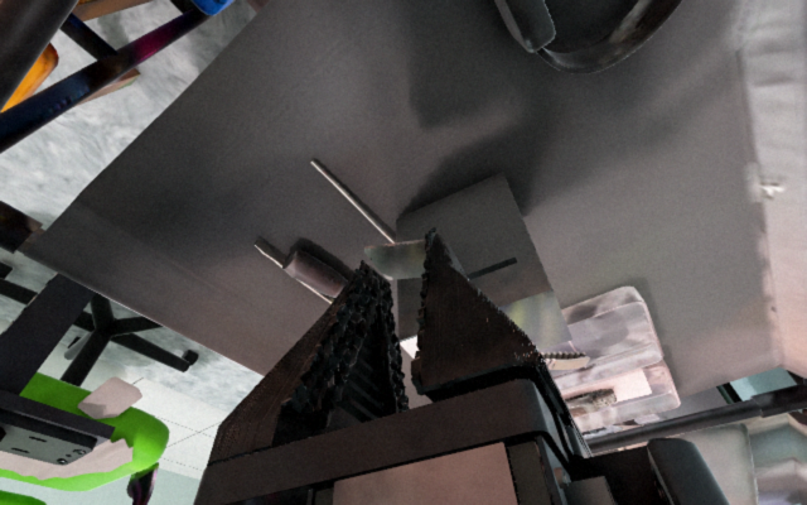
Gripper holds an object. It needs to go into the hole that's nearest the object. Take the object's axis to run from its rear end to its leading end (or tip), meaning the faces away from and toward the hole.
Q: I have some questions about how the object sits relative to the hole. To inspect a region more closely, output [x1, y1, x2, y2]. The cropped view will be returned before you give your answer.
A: [280, 160, 540, 420]
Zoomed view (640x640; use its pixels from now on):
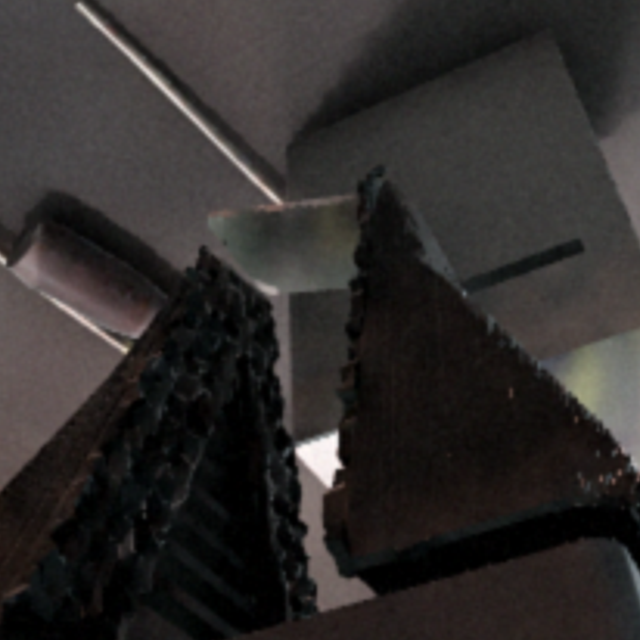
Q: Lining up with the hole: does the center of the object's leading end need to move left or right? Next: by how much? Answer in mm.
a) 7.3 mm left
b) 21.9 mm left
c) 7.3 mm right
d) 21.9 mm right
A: d
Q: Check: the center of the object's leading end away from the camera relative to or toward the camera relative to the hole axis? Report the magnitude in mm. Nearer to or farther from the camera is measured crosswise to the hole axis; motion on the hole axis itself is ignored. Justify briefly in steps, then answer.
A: Leading end at (341, 286), hole at (493, 277)
Gap along the axis ≈ 19.1 mm
Pushed straight in, it lands at (391, 354)
Its miss has a component of 10.2 px toward the camera
Scale that way ≈ 4.25 px/mm
Offset = 10.2 / 4.25 = 2.4 mm
Answer: Toward, 2.4 mm
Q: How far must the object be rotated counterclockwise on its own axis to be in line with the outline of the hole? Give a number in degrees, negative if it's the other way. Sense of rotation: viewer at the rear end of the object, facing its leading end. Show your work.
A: Across its leading end, its midline runs from (265, 292) to (425, 279)
Matched to the hole, that would run from (260, 317) to (427, 253)
So it's rolled about 20° clockwise
Answer: +20
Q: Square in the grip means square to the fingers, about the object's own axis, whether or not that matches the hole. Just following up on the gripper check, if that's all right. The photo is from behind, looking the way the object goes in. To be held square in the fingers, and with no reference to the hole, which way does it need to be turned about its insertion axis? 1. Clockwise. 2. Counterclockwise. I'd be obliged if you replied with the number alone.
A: 2
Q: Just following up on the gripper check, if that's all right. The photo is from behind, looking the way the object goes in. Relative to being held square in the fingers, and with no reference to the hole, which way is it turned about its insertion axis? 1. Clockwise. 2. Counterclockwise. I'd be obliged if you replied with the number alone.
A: 1
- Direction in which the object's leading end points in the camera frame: [0.47, 0.64, 0.61]
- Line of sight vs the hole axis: 44°
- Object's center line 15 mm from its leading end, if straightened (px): (296, 225)
